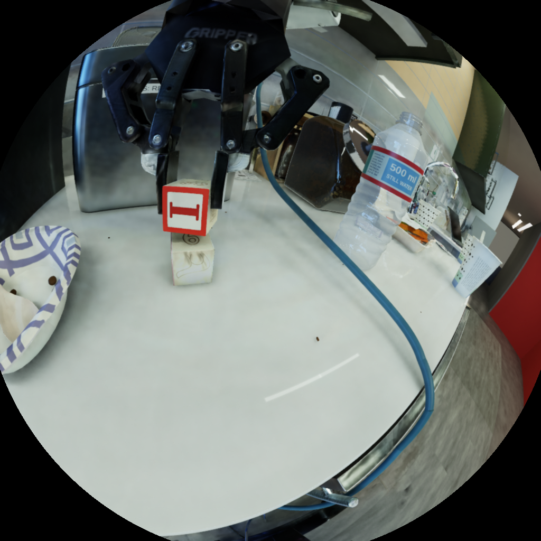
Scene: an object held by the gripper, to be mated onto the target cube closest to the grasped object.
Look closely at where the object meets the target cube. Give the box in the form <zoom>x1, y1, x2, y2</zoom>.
<zoom>120, 170, 240, 290</zoom>
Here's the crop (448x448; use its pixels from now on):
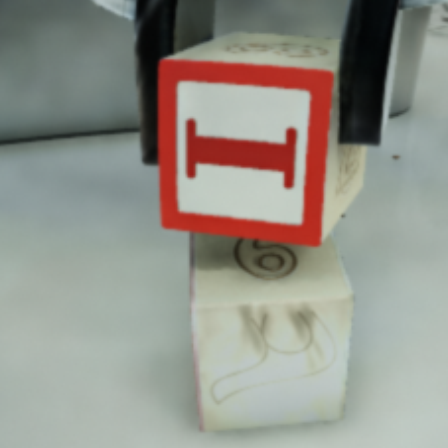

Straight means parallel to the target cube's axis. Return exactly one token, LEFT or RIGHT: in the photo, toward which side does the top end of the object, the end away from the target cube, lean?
LEFT

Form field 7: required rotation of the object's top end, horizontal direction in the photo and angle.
Right, 2°

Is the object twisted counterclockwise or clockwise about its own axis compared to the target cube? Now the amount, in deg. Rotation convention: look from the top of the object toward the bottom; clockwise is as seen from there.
25 degrees clockwise

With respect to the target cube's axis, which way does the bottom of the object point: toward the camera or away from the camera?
Toward

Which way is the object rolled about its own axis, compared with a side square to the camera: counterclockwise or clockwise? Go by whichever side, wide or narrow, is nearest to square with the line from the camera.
Clockwise

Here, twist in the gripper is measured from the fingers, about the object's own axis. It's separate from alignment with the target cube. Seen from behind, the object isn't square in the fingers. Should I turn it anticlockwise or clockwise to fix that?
anticlockwise

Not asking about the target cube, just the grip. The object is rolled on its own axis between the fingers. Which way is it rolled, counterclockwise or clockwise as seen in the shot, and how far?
Clockwise, 9°
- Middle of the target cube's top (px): (266, 255)
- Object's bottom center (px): (268, 205)
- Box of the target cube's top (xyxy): [188, 216, 355, 306]
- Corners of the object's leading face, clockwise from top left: (160, 228), (228, 171), (364, 187), (320, 249)
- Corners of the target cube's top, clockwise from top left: (189, 220), (330, 216), (355, 297), (188, 306)
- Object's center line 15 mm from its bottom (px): (270, 127)
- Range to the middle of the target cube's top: 14.7 cm
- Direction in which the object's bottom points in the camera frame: [-0.18, 0.82, 0.54]
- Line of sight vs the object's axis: 68 degrees
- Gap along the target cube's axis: 11.0 mm
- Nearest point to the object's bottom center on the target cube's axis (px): (267, 205)
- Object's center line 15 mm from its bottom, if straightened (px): (273, 130)
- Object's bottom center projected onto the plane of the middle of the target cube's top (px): (266, 256)
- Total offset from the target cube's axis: 0.1 mm
